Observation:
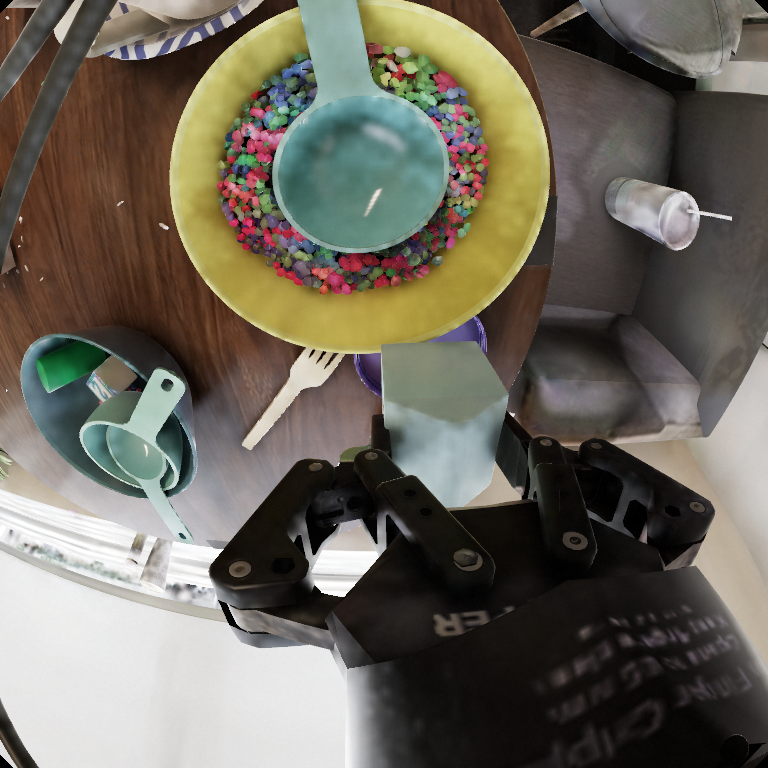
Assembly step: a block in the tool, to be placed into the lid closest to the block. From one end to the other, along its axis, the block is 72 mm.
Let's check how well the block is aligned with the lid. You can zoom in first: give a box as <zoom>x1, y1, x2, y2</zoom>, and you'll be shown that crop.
<zoom>120, 150, 590, 620</zoom>
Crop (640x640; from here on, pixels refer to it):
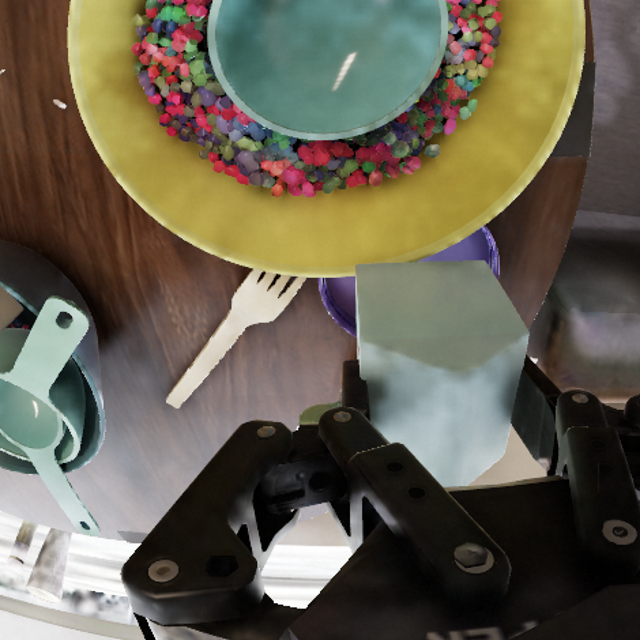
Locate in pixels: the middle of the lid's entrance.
[410, 279]
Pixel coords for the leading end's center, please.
[418, 319]
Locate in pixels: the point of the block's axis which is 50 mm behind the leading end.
[440, 396]
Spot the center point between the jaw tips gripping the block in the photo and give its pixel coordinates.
[432, 377]
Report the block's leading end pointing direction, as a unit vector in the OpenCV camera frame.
[-0.04, -0.49, 0.87]
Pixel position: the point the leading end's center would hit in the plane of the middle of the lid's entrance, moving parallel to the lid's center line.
[404, 252]
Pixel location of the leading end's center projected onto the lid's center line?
[424, 349]
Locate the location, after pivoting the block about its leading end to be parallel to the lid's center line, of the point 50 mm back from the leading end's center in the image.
[436, 410]
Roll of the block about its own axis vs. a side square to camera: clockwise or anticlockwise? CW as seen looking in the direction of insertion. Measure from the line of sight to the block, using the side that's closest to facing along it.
Clockwise
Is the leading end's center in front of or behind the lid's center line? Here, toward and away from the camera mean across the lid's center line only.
In front
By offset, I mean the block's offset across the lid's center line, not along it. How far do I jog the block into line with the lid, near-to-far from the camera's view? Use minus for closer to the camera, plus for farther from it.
+16.6 mm
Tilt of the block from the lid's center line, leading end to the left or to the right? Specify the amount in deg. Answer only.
Left, 2 degrees
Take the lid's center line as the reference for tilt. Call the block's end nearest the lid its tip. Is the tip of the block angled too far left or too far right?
Too far left
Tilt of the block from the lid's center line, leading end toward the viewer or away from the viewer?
Away
